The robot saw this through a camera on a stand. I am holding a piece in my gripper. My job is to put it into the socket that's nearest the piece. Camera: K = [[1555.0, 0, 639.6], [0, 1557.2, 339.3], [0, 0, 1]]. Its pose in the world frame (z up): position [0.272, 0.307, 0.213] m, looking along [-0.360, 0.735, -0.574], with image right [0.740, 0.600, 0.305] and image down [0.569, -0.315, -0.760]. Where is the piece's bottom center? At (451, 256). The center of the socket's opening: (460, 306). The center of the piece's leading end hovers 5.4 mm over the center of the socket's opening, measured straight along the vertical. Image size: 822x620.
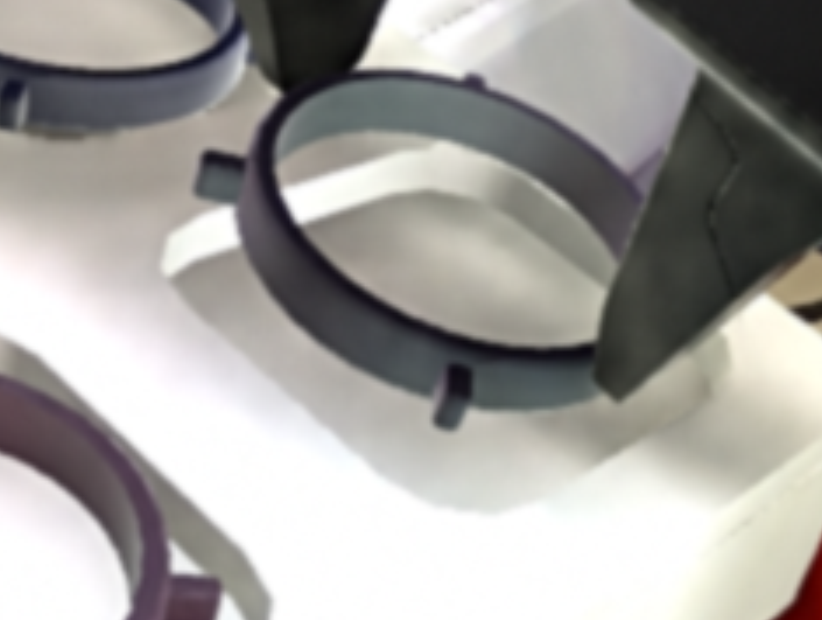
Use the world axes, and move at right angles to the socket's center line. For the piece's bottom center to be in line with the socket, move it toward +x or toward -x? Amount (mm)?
2.5 mm +x
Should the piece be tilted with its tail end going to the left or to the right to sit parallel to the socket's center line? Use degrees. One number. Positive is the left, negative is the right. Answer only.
+5
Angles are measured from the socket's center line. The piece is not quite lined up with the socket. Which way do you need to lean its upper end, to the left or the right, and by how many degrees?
To the left, 5°
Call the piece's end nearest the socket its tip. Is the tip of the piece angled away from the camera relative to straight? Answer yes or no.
yes
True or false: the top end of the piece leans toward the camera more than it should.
True
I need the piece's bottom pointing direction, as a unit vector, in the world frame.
[-0.11, -0.01, -0.99]
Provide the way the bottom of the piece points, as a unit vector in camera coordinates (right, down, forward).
[-0.39, 0.70, 0.60]
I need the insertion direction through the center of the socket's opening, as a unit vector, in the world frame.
[0.00, 0.00, -1.00]
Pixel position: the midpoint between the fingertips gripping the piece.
(484, 222)
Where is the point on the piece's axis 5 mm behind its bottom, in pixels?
(466, 221)
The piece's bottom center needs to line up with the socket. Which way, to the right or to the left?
right
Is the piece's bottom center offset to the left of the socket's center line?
yes
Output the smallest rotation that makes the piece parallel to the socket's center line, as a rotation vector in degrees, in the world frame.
[1, -6, 0]
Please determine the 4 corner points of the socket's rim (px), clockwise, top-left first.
(111, 243), (464, 131), (774, 362), (460, 552)
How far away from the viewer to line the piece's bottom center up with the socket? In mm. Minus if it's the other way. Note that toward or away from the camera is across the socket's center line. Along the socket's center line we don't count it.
-0.8
